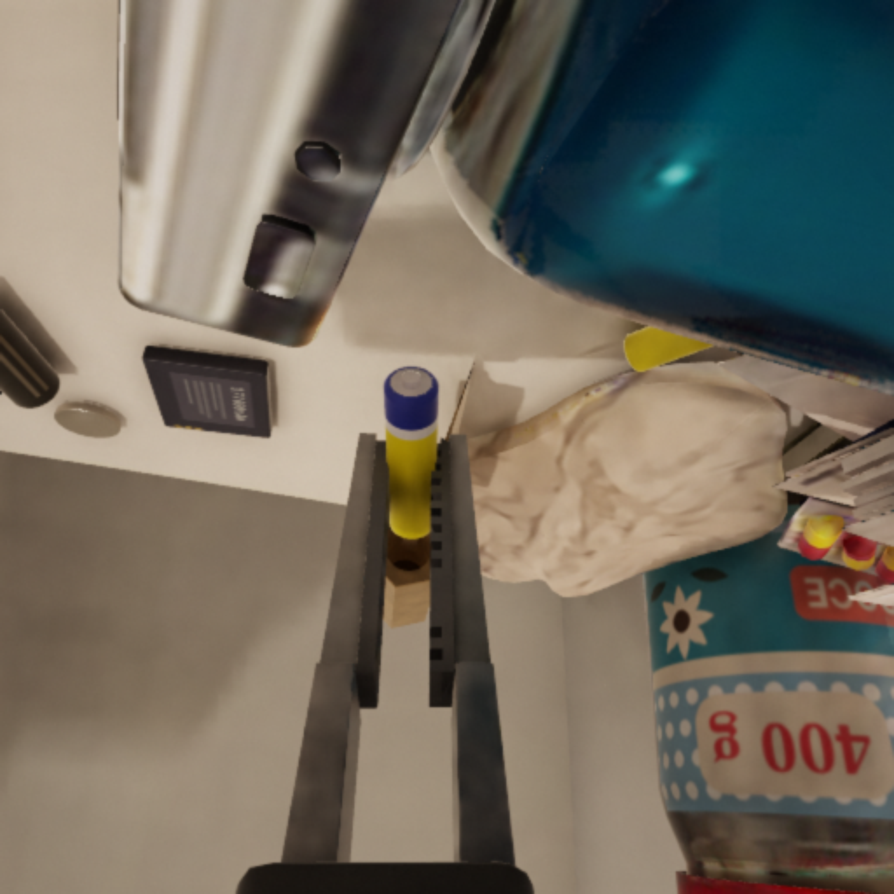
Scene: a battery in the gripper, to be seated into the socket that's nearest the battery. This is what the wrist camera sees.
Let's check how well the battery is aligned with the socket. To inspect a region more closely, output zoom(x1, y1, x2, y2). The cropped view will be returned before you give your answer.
zoom(280, 370, 530, 620)
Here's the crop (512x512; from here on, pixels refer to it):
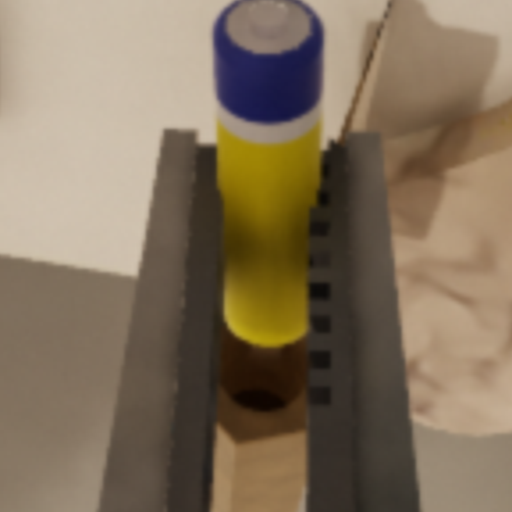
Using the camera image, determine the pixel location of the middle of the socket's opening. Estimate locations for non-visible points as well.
(263, 366)
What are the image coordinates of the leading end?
(270, 313)
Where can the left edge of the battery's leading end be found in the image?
(224, 310)
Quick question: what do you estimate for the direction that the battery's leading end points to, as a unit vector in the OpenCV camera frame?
[-0.03, 0.68, 0.73]
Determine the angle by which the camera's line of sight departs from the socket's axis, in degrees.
18
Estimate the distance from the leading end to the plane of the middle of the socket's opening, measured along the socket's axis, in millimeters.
11.7
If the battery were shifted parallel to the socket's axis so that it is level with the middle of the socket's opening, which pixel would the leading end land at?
(265, 348)
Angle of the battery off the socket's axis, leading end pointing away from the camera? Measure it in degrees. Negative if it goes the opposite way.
-16
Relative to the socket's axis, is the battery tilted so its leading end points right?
yes
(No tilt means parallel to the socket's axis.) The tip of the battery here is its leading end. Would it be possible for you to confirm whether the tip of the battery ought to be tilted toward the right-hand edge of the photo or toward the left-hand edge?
It ought to be tilted toward the left-hand edge.
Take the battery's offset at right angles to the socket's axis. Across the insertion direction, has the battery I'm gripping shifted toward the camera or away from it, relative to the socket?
It has shifted away from the camera.
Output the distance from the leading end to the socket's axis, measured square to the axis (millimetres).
2.2
